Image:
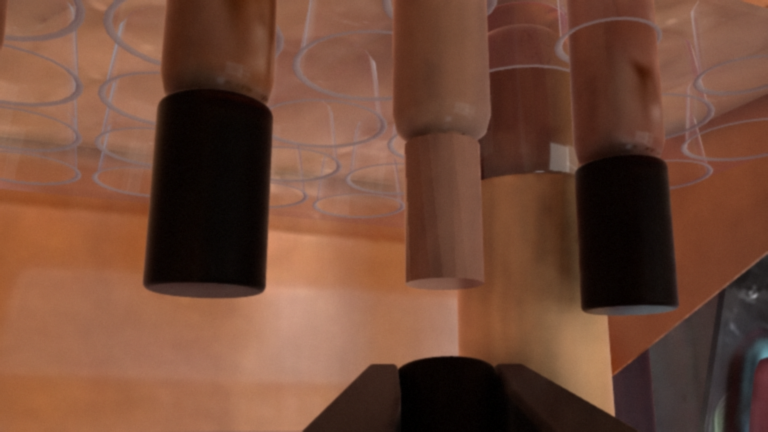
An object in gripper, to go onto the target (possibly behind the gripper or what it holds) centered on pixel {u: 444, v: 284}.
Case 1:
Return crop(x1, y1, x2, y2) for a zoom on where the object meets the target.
crop(320, 192, 560, 432)
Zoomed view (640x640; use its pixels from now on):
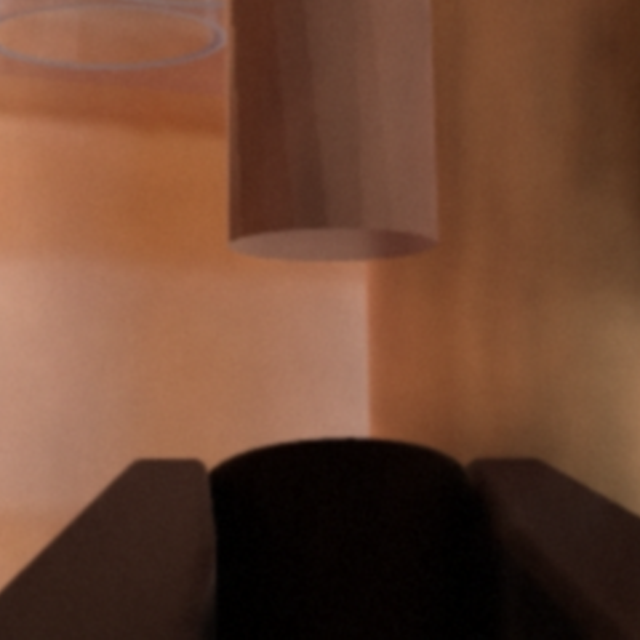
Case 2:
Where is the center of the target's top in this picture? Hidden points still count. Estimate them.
(331, 245)
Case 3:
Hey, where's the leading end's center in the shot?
(334, 473)
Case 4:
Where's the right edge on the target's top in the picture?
(438, 244)
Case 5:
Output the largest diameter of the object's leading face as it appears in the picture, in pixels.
264 px
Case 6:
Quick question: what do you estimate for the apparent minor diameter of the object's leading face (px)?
74 px
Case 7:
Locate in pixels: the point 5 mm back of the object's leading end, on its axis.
(339, 563)
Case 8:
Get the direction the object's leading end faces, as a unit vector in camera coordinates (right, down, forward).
[-0.01, -0.88, 0.47]
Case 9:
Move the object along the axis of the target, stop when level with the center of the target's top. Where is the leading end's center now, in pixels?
(330, 271)
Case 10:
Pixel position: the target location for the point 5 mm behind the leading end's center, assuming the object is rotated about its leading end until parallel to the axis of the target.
(336, 566)
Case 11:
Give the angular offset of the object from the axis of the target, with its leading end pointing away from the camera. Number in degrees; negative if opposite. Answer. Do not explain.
14
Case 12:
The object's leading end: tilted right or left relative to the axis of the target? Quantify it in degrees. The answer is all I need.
left, 2°
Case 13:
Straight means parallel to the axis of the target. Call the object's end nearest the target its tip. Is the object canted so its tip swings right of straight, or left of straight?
Left
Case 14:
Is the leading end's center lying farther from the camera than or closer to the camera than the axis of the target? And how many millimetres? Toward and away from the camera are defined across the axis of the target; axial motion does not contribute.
farther, 9 mm
